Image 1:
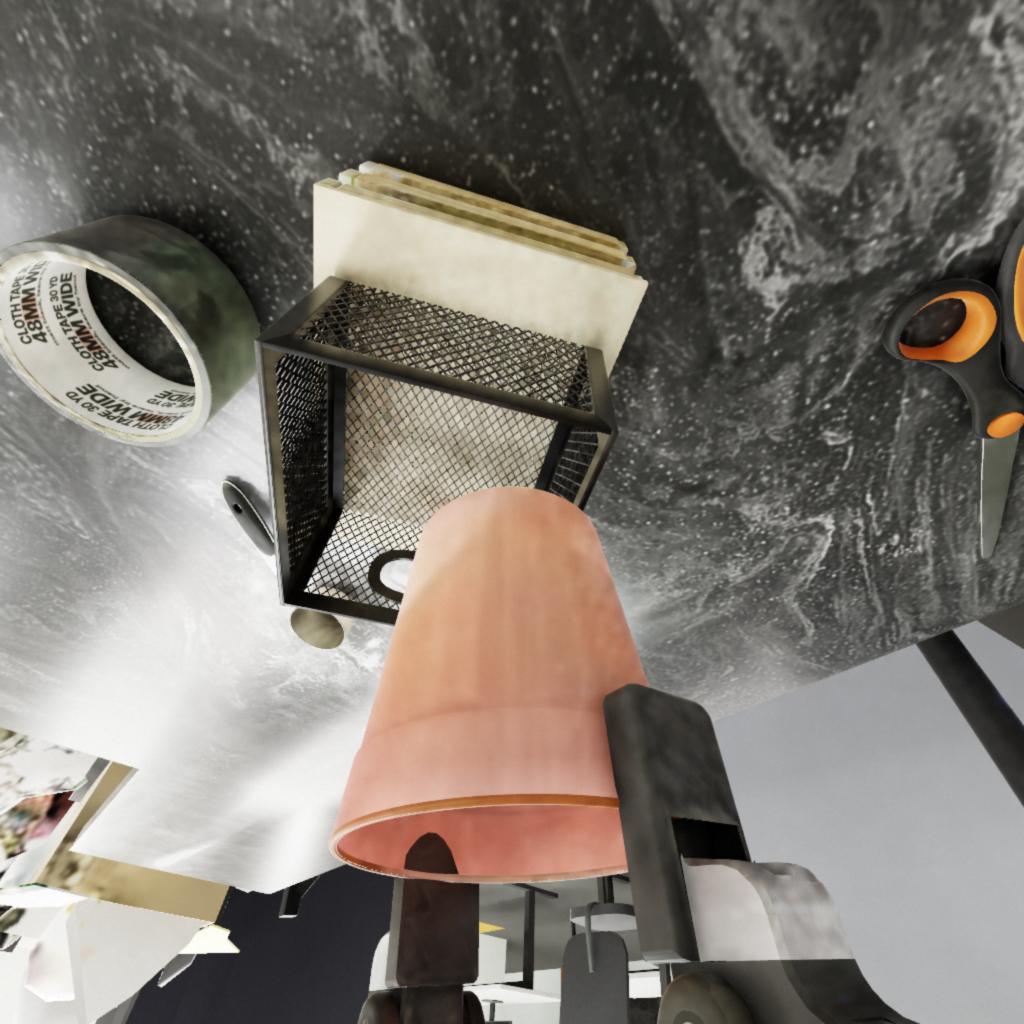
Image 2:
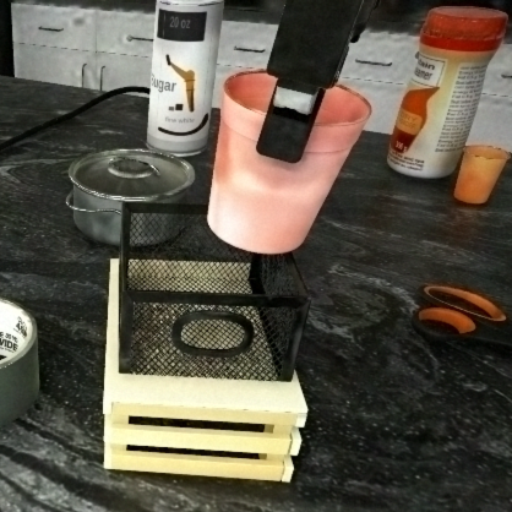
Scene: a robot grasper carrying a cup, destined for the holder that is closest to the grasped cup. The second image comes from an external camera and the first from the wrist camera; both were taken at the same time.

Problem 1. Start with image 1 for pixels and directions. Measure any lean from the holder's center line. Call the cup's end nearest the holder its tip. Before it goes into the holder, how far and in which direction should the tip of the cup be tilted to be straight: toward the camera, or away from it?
4° away from the camera
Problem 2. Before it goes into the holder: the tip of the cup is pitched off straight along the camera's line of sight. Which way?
Toward the lens
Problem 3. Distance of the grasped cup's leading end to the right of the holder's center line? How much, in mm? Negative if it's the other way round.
29.7
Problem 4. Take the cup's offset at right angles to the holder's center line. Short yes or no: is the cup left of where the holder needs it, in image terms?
No
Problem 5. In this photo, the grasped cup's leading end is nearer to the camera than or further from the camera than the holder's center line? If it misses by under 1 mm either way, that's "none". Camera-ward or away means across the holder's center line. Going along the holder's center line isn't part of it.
nearer
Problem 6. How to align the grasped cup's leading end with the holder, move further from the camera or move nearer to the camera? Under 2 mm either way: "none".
further
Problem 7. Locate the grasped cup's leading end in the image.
x=508, y=547
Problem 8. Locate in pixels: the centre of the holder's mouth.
x=419, y=533
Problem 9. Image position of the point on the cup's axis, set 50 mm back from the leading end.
x=512, y=698
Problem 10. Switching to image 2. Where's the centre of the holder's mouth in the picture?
x=204, y=243
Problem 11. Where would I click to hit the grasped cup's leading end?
x=254, y=229
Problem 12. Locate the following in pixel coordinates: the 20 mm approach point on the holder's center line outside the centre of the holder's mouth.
x=208, y=213
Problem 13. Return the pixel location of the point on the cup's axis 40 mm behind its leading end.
x=273, y=168
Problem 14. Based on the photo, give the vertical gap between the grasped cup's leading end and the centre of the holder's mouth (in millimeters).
5.9 mm
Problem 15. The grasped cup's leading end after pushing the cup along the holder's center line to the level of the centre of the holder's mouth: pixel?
x=252, y=238
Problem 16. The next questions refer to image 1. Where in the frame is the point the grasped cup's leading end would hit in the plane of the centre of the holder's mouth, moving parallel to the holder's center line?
x=509, y=534
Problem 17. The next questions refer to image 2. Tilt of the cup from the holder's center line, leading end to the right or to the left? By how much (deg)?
left, 6 degrees
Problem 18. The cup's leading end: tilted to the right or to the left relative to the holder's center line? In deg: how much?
left, 6 degrees
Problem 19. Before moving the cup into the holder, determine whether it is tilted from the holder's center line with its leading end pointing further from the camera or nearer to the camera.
further
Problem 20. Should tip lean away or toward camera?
toward
